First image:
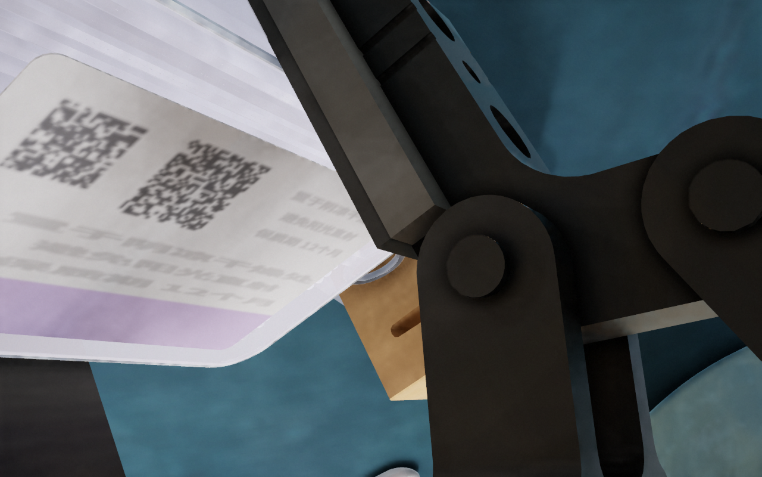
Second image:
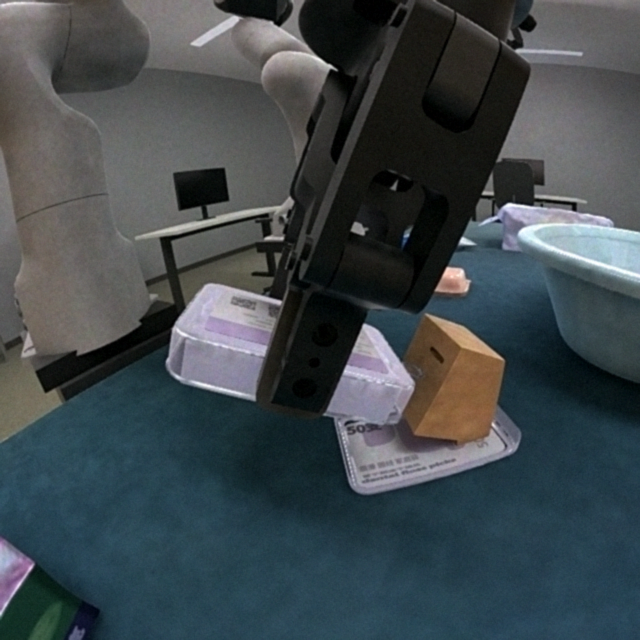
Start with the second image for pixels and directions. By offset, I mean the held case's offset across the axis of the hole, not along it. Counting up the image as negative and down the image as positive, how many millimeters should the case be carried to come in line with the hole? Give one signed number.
-9.3 mm
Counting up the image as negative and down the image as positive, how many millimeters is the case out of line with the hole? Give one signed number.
+9.3 mm
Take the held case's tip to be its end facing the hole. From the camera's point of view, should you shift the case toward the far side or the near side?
The near side
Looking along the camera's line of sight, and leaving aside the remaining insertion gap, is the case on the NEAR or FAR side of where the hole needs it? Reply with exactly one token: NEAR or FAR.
FAR
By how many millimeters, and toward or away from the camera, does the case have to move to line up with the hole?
4.0 mm toward the camera.
